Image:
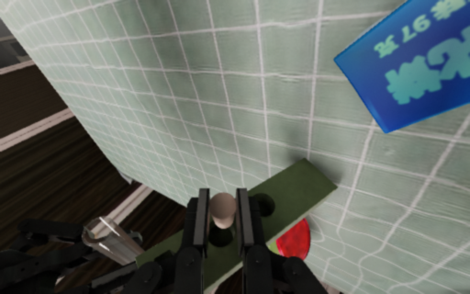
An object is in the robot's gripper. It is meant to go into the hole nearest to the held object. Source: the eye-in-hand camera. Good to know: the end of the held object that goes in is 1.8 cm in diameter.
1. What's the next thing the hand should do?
Swing the object's rear end 4 deg right and 3 deg to the far side, pivoting on its leading end. Shift the object 1.7 mm left and 8.6 mm to the near side. Then slide it straight in.
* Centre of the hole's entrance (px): (220, 231)
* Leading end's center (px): (223, 218)
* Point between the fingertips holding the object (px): (223, 204)
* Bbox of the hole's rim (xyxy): [206, 217, 234, 247]
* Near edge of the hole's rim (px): (219, 247)
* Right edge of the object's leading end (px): (233, 219)
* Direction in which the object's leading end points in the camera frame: [-0.01, 0.63, 0.77]
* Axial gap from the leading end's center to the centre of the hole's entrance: 5.7 mm
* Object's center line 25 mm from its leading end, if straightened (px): (225, 204)
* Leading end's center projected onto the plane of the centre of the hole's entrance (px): (223, 221)
